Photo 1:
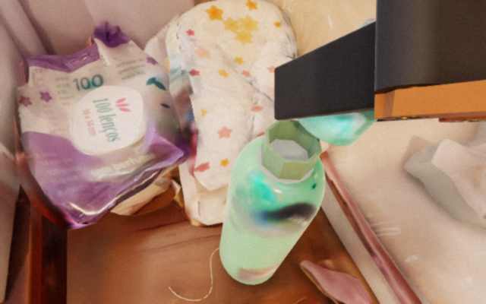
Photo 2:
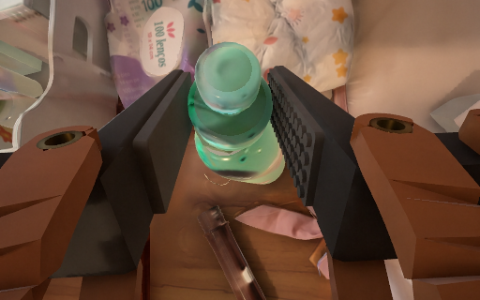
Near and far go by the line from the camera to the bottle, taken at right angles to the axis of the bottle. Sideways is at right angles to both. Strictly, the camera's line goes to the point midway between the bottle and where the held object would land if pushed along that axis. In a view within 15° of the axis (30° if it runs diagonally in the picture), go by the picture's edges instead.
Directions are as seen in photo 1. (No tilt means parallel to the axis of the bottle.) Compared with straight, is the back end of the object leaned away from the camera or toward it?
Away from the camera

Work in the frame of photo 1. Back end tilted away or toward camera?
away

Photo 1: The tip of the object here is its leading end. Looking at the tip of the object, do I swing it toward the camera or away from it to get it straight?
Away

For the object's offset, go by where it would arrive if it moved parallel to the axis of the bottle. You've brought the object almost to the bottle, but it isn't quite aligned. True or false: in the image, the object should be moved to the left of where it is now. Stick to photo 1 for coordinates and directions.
True

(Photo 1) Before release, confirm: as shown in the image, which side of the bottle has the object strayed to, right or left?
Right

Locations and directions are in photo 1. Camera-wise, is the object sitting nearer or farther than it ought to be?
farther

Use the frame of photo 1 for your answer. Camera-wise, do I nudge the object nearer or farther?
nearer

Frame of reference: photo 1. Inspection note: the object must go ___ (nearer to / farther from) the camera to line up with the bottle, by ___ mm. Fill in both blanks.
Nearer to, 6.4 mm

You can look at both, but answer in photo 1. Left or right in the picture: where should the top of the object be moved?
Left

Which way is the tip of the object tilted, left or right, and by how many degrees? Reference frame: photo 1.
Left, 11 degrees
